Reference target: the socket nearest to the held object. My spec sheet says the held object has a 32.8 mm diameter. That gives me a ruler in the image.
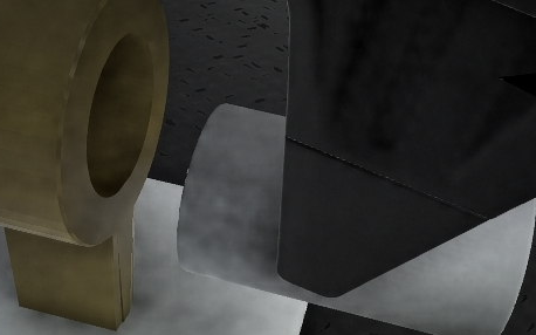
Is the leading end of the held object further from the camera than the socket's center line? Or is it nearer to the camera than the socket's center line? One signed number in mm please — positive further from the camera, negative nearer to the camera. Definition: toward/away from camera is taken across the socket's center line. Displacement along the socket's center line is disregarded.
-6

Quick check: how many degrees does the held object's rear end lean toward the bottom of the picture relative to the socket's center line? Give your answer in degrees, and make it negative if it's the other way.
+0.5

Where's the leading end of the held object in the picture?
(203, 186)

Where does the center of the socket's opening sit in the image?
(123, 116)

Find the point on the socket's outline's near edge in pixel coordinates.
(91, 105)

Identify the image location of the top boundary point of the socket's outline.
(141, 34)

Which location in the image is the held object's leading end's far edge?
(221, 187)

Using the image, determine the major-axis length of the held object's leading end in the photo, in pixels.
172 px

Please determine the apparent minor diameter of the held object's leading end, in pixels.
40 px

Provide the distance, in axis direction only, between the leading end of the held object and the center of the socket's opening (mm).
21 mm

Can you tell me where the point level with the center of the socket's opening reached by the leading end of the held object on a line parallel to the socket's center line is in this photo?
(101, 163)

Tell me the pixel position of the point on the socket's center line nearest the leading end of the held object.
(220, 138)
